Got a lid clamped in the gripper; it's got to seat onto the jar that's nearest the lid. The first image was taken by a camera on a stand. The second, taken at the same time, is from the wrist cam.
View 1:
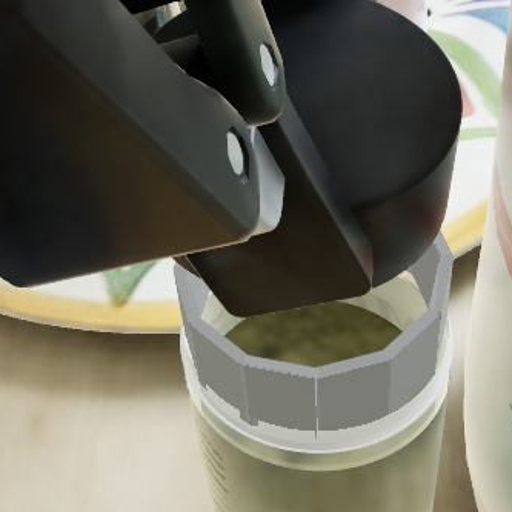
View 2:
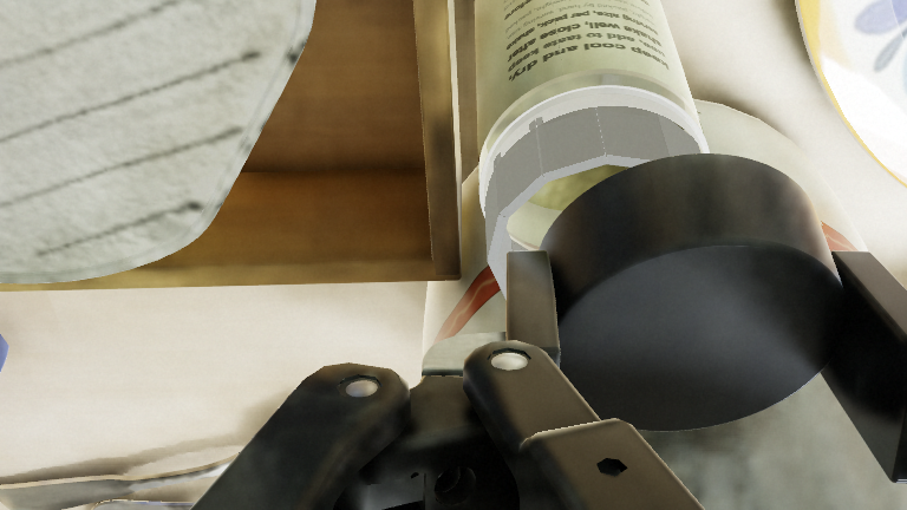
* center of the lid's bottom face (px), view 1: [289, 181]
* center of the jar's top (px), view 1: [312, 260]
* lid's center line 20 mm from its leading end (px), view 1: [292, 86]
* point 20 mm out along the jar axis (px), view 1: [307, 174]
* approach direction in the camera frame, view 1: [0.11, 0.57, 0.81]
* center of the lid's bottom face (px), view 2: [673, 260]
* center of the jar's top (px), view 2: [607, 252]
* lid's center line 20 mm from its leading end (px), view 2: [695, 349]
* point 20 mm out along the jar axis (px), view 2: [620, 330]
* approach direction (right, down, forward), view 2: [0.01, -0.66, 0.75]
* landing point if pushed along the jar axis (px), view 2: [667, 235]
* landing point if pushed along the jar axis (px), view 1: [291, 209]

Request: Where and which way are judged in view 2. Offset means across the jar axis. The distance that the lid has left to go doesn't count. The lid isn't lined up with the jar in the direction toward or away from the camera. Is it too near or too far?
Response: Too near

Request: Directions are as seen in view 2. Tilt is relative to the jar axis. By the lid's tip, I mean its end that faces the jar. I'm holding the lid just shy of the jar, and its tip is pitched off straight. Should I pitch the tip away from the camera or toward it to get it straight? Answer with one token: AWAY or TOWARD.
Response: AWAY

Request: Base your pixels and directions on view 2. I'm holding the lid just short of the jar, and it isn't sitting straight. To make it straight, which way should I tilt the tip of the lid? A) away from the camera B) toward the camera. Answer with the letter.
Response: A

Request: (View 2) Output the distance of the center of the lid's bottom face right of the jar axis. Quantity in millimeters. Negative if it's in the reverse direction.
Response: +11.3

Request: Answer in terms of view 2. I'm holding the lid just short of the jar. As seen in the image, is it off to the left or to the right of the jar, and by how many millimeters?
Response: To the right, 11.3 mm

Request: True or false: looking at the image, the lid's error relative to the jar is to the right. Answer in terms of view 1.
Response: False

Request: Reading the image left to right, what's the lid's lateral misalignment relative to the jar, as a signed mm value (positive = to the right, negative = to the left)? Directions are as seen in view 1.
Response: -2.8 mm
